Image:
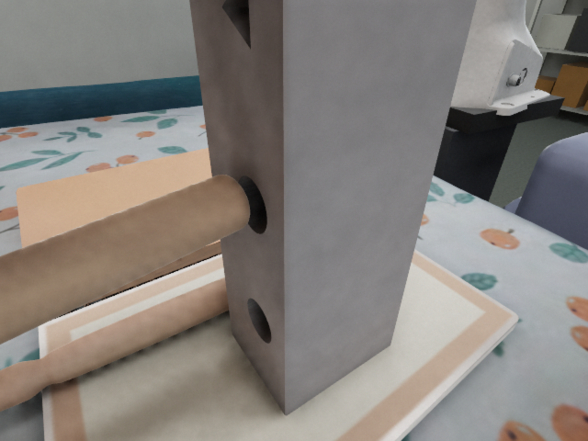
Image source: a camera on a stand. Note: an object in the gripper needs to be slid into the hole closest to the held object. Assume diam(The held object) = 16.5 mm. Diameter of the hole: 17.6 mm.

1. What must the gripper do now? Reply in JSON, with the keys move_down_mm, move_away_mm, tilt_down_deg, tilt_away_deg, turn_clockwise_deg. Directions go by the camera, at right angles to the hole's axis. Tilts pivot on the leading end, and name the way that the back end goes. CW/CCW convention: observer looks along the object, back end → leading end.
{"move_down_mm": 3.1, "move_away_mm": -0.9, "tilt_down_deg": -6, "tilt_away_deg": 2, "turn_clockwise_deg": 0}
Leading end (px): (241, 197)
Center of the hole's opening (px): (251, 205)
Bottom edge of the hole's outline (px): (260, 234)
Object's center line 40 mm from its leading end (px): (96, 258)
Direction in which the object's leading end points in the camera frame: [0.77, -0.39, 0.50]
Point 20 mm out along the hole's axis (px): (184, 226)
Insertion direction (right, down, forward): [0.82, -0.30, 0.48]
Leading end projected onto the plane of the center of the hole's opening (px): (247, 195)
